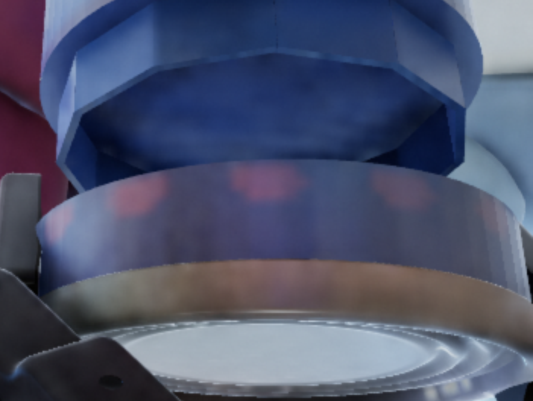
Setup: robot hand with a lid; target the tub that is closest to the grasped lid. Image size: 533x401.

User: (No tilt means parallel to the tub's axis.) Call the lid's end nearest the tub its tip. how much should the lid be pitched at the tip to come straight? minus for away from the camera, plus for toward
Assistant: -4°

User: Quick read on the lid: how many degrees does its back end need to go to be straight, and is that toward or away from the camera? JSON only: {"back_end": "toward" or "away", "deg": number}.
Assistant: {"back_end": "toward", "deg": 4}

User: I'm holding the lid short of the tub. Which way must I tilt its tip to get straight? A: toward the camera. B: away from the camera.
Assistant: B
